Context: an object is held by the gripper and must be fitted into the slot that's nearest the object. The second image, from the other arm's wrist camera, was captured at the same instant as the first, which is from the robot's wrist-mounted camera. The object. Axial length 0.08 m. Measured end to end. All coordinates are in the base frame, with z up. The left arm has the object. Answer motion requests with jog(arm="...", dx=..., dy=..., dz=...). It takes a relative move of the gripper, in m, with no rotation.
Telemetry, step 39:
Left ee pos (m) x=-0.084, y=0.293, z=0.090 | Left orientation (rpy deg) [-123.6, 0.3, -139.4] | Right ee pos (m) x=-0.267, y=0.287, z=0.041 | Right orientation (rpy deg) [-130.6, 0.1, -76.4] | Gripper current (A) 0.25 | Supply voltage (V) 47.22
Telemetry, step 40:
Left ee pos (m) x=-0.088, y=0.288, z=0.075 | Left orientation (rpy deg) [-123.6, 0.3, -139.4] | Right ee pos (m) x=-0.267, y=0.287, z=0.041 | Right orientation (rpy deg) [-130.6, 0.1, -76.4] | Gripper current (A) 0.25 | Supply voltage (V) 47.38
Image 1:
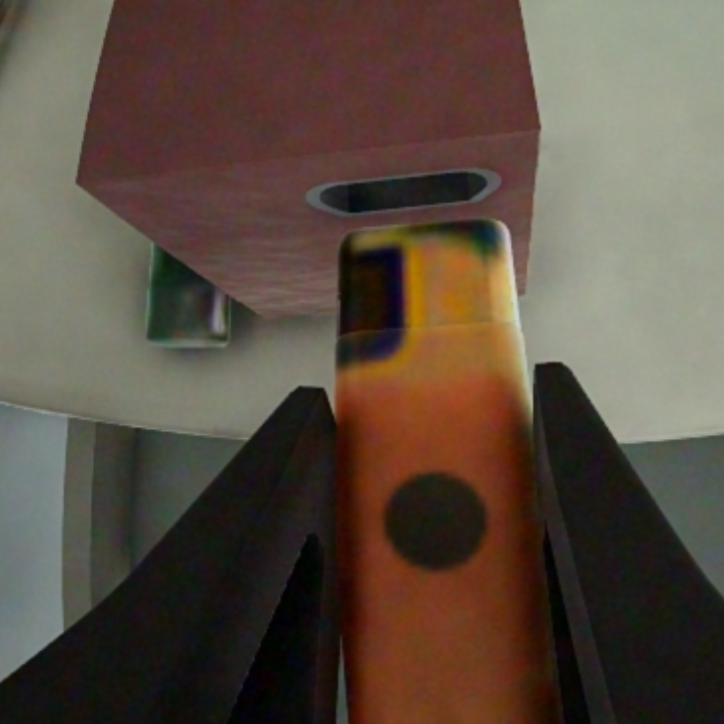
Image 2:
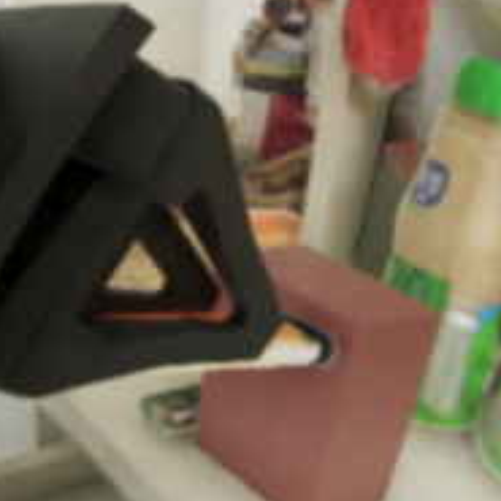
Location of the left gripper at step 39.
x=-0.084, y=0.293, z=0.090
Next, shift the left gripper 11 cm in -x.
jog(arm="left", dx=-0.110, dy=0.000, dz=0.000)
